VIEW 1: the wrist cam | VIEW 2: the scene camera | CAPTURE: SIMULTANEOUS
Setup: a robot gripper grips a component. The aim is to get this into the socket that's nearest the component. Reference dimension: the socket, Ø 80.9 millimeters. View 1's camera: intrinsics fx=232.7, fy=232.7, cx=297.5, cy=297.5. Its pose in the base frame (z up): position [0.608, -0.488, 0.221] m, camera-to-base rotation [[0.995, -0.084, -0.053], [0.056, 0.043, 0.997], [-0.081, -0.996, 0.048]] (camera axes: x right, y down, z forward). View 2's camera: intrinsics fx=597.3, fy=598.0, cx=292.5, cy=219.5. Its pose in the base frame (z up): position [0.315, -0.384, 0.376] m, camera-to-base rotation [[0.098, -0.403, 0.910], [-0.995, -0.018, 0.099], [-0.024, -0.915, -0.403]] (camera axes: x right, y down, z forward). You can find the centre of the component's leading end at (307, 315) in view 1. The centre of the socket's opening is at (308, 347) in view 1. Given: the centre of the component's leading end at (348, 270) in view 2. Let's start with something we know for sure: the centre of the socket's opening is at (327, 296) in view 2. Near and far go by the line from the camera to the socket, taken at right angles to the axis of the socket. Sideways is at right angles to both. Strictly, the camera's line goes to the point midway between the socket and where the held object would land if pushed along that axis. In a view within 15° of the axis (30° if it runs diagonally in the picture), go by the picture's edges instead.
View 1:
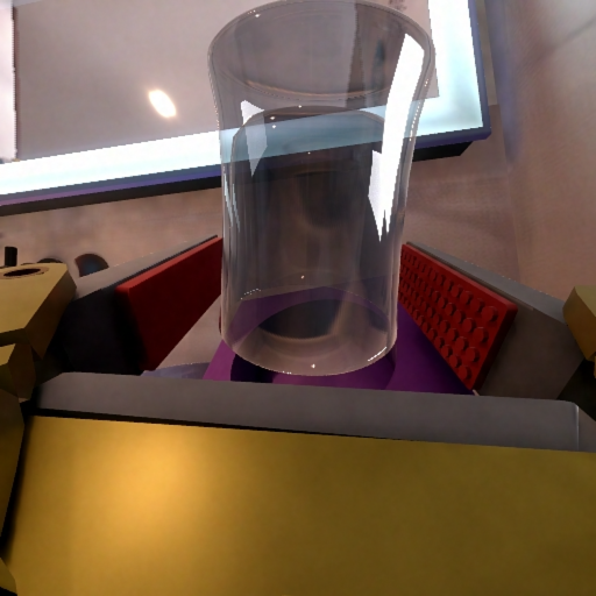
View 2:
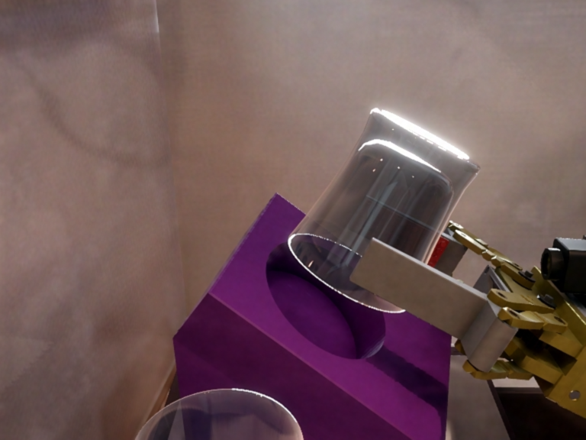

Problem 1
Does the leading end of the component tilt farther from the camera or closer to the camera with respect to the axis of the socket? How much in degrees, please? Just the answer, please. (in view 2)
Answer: Closer, 13°
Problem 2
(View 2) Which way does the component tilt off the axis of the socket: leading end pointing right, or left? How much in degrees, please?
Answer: Right, 13°
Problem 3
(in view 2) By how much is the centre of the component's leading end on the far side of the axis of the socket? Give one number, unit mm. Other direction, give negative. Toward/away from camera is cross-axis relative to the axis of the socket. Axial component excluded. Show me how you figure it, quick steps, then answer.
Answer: View 2: leading end at (348, 270), socket at (327, 296)
View 1: leading end at (307, 315), socket at (308, 347)
Let g be the gap along the axis, d the offset away from view 2's camera, and s the offset to the right in view 2
s ≈ -1.4 mm
In view 2 it looks 17.9 mm out along the axis: 0.82 g + 0.57 d = 17.9
In view 1 it looks 3.9 mm across the axis (right is positive): 0.87 d - 0.5 s = 3.9
Solving: g = 19.3 mm, d = 3.7 mm
Answer: 3.7
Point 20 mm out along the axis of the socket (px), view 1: (298, 316)
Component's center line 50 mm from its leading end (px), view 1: (313, 194)
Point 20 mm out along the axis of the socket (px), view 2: (348, 274)
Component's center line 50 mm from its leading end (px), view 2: (394, 192)
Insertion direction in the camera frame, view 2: [-0.54, 0.66, 0.53]
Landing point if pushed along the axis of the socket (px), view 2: (328, 291)
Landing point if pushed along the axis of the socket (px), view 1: (316, 345)
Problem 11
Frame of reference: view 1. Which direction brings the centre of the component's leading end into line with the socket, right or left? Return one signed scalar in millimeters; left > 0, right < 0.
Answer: 3.9
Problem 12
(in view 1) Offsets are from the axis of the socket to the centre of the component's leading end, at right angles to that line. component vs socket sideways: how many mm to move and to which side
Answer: 3.9 mm, left
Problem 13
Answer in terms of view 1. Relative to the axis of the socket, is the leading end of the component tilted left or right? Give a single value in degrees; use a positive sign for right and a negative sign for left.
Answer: -17
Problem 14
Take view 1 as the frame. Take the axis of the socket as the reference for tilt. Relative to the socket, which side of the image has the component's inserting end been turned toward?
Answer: Left
